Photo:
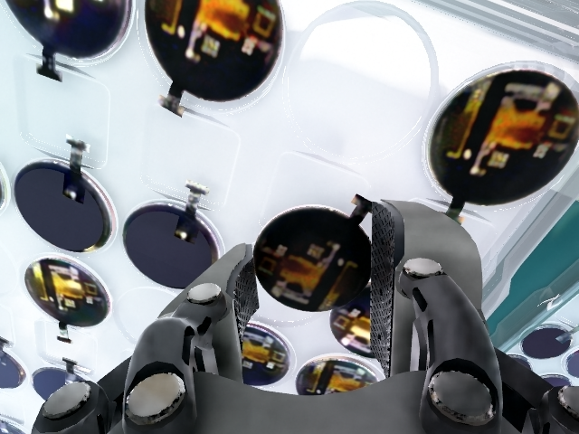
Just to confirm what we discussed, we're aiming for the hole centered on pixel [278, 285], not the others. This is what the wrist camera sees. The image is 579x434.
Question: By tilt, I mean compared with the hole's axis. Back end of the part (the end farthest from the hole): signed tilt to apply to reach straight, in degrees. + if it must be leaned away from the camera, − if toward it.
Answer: 5°

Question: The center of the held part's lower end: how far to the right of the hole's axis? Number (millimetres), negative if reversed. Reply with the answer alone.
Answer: 11.5

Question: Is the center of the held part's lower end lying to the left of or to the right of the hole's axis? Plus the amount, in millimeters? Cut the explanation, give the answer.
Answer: right, 11.5 mm

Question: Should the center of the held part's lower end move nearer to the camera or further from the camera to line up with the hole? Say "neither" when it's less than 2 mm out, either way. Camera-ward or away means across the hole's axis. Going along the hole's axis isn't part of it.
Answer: further

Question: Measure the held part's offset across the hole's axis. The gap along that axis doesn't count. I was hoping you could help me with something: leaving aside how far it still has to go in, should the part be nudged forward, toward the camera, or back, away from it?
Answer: back
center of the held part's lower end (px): [312, 259]
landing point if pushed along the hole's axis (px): [314, 243]
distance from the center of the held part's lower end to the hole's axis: 28.1 mm
